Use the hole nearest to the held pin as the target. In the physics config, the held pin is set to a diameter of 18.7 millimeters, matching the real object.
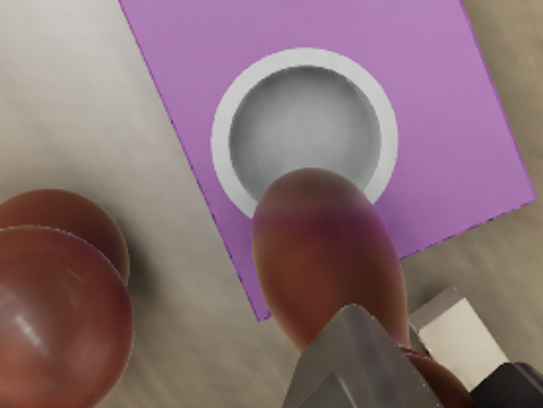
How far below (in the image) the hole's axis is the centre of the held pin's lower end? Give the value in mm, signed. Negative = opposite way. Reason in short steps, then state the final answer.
Leading end at [308, 219], hole at [305, 142]
Gap along the axis ≈ 4.4 mm
Pushed straight in, it lands at [305, 214]
Its miss has a component of 71.8 px down in the image
Scale that way ≈ 6.67 px/mm
Offset = 71.8 / 6.67 = 10.8 mm
Final answer: +10.8
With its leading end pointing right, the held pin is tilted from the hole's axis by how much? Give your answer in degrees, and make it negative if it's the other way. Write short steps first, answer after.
Leading end at [308, 219]
30 mm back along its center line: [342, 303]
If it were straight, that would be at [337, 258]
The difference has a component of 4.9 px right
At about 7.89 px/mm, that's 4.9 / 7.89 = 0.6 mm
Its rear end leans asin(0.6 / 30) = 1° that way, so its leading end points left
Final answer: -1
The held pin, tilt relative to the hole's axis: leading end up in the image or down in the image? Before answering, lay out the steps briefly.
Leading end at [308, 219]
30 mm back along its center line: [342, 303]
If it were straight, that would be at [337, 258]
The difference has a component of 46.3 px down in the image
At about 7.82 px/mm, that's 46.3 / 7.82 = 5.9 mm
Its rear end leans asin(5.9 / 30) = 11° that way, so its leading end points up in the image
Final answer: Up
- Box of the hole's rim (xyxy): [229, 65, 380, 218]
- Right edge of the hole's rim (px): [381, 141]
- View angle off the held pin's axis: 22°
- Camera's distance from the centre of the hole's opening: 20.5 cm
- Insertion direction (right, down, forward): [-0.17, -0.14, 0.98]
